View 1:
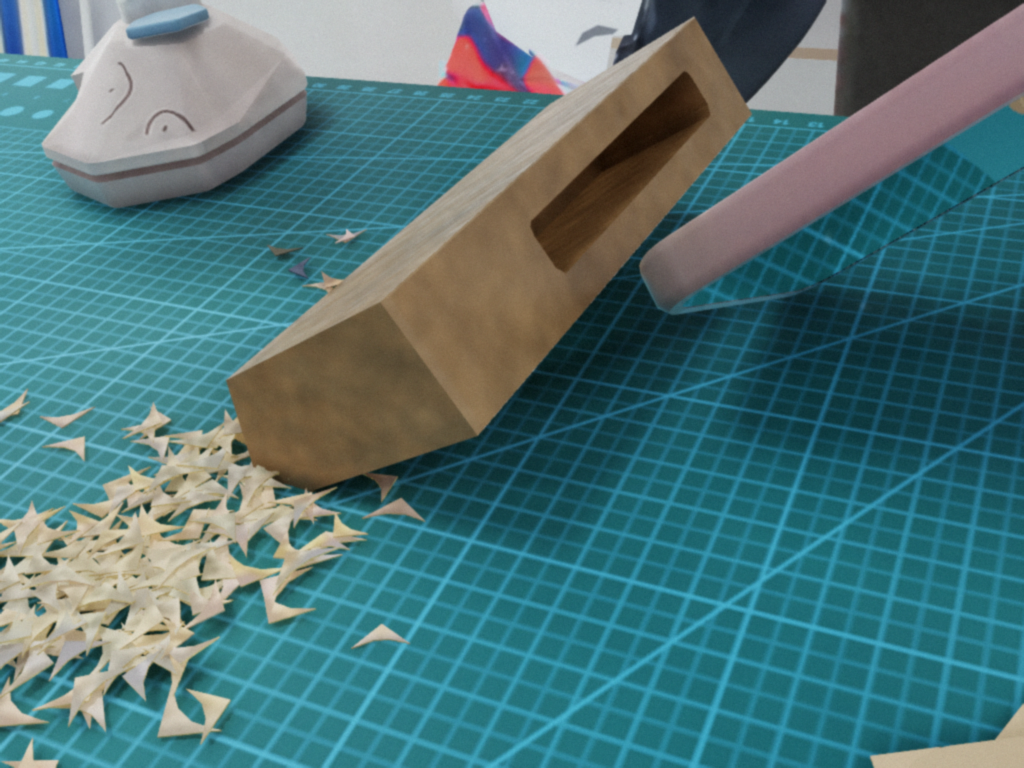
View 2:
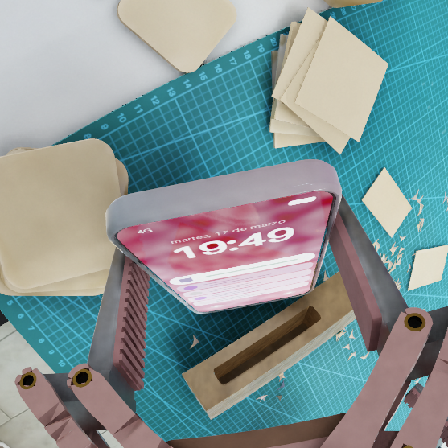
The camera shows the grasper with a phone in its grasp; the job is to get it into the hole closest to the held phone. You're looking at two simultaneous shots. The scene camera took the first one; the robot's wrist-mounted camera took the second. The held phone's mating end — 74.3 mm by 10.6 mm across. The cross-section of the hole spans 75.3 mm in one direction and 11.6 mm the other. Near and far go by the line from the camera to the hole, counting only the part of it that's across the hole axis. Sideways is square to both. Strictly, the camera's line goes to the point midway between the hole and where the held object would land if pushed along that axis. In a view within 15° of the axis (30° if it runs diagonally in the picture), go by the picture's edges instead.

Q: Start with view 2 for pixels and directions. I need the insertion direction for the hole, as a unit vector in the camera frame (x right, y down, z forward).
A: [-0.02, 0.60, 0.80]
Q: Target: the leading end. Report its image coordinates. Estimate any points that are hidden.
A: [252, 297]
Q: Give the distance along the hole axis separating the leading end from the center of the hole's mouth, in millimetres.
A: 8 mm
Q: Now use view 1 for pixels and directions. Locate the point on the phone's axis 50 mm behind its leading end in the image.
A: [947, 147]
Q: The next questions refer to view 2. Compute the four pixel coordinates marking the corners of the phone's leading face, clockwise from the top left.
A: [202, 298], [300, 279], [304, 295], [204, 314]
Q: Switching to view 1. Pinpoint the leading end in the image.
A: [718, 285]
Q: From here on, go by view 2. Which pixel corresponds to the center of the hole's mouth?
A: [268, 344]
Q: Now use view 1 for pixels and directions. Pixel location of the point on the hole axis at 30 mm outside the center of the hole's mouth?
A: [751, 99]
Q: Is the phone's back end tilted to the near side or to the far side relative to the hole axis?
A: far side
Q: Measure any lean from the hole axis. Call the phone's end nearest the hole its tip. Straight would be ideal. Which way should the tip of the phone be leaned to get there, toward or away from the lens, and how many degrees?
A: Away from the lens, 9°
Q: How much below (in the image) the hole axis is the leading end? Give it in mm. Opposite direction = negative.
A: 30
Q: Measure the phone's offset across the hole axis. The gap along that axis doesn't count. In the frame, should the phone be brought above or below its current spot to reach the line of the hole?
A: Above
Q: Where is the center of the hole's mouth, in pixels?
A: [630, 162]
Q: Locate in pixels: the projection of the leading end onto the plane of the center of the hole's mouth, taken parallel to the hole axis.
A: [689, 296]
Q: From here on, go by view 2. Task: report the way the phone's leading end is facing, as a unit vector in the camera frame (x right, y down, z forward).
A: [0.09, 0.43, 0.90]
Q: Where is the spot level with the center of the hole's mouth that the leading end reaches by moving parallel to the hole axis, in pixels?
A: [252, 301]
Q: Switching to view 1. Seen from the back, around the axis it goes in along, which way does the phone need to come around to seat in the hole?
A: Counterclockwise
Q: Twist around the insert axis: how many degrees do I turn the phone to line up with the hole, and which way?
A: 25°, counterclockwise
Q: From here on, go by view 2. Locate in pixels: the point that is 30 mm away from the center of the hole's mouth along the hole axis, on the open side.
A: [272, 329]
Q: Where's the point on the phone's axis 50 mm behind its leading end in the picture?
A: [246, 277]
